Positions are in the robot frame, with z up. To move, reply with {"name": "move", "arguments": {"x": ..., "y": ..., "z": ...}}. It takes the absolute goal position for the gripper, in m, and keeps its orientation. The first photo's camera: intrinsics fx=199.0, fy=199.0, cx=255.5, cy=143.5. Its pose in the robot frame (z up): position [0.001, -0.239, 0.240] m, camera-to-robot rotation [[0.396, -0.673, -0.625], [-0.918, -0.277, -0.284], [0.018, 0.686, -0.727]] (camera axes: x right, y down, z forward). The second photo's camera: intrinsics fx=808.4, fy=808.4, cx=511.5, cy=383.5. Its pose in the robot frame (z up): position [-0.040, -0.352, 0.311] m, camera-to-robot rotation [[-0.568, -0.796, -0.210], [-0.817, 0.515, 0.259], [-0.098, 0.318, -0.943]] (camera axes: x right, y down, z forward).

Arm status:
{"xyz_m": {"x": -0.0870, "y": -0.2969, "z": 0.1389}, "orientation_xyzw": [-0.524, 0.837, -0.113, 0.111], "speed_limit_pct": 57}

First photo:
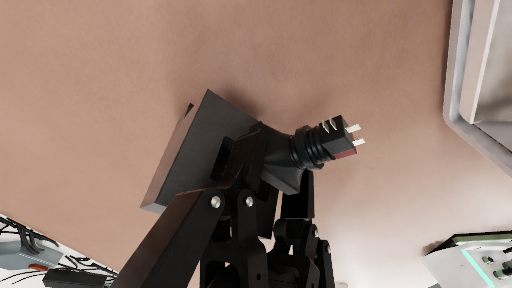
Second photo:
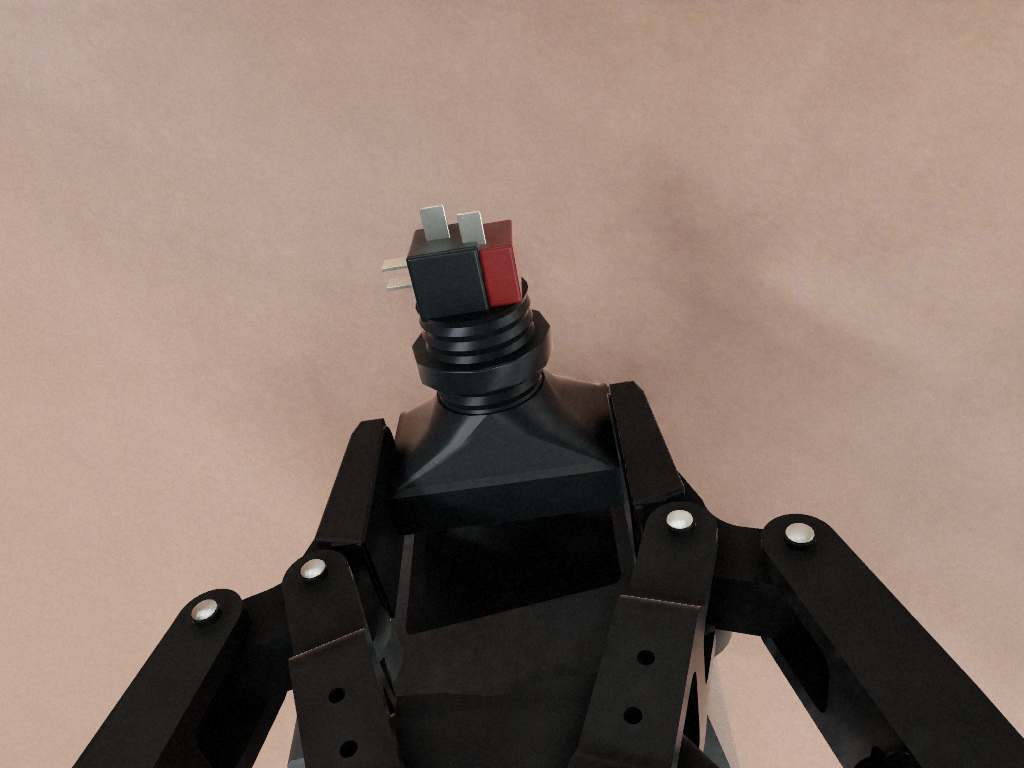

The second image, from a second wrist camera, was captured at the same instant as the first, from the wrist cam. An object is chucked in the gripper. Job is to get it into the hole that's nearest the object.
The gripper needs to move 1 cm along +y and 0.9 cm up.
{"name": "move", "arguments": {"x": -0.0870, "y": -0.2869, "z": 0.1479}}

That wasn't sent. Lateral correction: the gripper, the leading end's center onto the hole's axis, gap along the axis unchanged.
{"name": "move", "arguments": {"x": -0.0871, "y": -0.2895, "z": 0.1440}}
